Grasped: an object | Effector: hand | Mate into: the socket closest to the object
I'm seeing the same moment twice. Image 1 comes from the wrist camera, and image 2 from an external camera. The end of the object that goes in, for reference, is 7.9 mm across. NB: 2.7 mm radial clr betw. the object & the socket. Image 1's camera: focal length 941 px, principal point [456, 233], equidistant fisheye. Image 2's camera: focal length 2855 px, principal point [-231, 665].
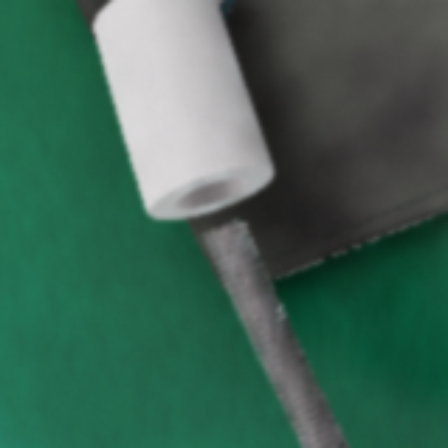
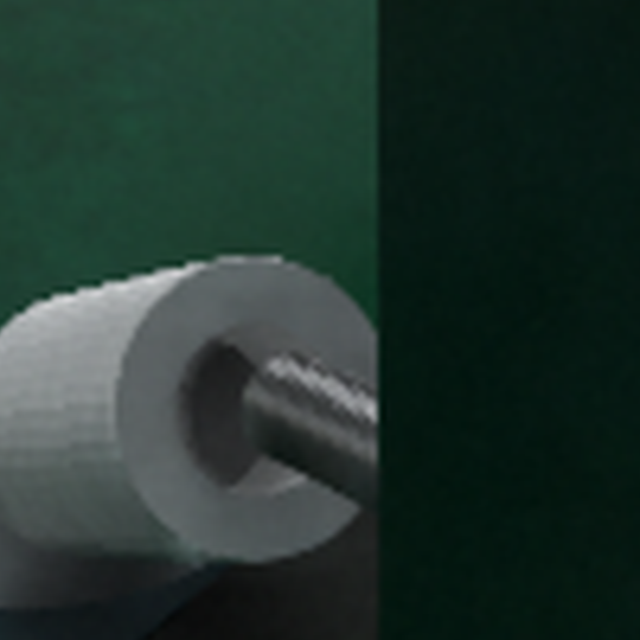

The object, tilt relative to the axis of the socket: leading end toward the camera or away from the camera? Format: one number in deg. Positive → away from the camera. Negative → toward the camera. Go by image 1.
-14

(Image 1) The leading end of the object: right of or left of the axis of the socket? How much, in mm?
0 mm
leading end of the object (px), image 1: [222, 226]
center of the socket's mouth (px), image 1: [211, 193]
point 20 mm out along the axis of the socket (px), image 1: [248, 300]
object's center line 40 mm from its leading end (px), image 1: [317, 430]
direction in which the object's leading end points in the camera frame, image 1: [-0.39, -0.91, -0.12]
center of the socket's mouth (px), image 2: [256, 409]
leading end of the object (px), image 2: [289, 406]
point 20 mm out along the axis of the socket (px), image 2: [371, 398]
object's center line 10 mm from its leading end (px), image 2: [350, 436]
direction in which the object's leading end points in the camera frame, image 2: [-0.28, -0.30, 0.91]
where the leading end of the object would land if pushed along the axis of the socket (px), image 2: [256, 409]
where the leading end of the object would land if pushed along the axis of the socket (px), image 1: [211, 193]
